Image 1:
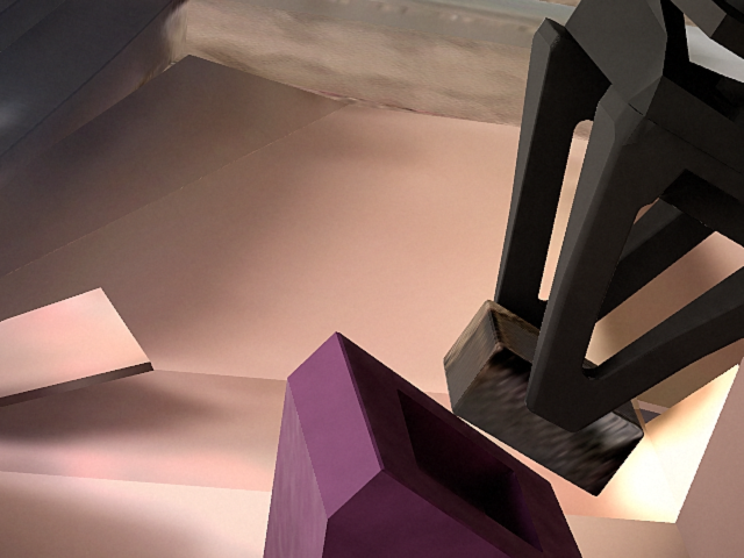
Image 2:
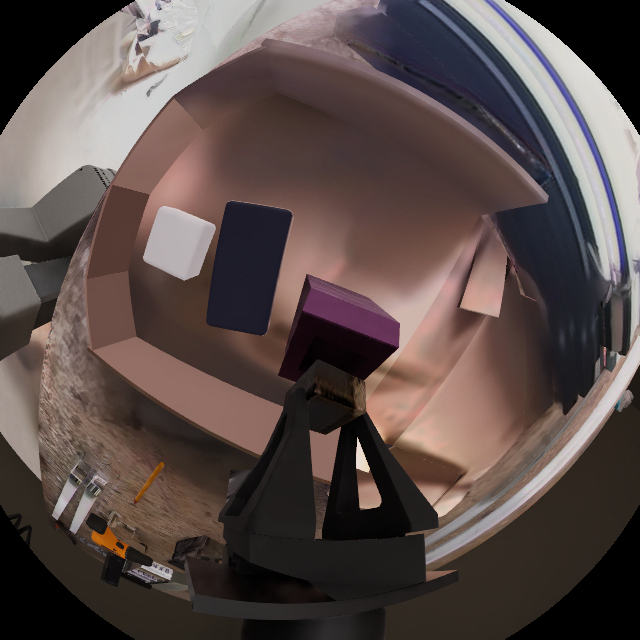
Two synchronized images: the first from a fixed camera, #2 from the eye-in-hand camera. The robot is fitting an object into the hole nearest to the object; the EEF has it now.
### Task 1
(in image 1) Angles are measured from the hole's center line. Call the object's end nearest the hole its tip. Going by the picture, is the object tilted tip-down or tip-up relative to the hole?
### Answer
tip-down
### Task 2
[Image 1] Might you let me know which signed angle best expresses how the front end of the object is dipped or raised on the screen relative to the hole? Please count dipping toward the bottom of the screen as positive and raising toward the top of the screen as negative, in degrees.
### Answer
+10°
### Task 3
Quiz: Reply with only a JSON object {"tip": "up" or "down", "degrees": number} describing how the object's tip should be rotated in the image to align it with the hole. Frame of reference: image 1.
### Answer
{"tip": "up", "degrees": 10}
